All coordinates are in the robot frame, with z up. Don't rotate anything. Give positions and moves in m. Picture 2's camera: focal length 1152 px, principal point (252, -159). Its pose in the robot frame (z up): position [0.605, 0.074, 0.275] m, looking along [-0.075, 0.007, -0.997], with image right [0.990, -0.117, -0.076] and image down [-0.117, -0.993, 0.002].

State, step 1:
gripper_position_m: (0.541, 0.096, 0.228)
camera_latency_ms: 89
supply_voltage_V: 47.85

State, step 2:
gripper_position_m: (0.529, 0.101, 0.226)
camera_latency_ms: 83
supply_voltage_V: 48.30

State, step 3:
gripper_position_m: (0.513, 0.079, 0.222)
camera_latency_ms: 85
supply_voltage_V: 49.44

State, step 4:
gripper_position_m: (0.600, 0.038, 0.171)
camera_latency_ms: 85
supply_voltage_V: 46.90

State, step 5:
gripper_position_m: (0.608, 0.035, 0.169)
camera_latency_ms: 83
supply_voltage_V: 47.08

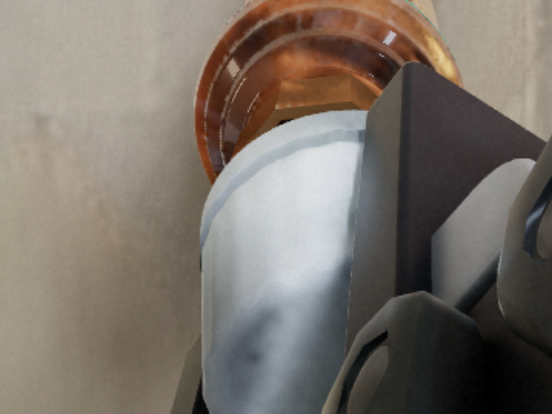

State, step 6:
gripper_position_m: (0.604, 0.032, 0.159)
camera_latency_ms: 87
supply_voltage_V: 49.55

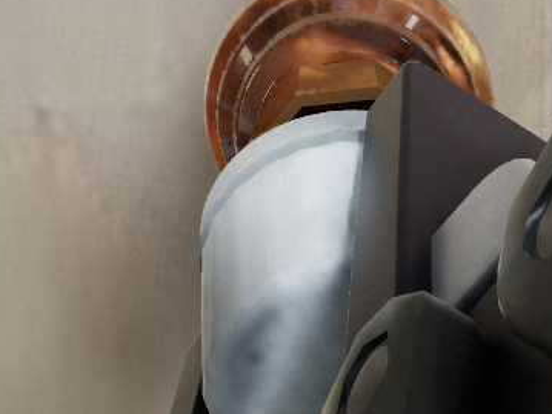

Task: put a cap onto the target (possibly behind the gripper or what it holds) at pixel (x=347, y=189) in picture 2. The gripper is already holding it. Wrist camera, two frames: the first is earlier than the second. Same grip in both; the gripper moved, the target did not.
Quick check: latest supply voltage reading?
49.55 V

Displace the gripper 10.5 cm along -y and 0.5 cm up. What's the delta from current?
(0.000, -0.105, 0.005)

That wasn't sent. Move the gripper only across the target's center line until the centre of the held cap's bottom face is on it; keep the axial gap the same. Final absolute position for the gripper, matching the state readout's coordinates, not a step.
(0.604, 0.032, 0.159)
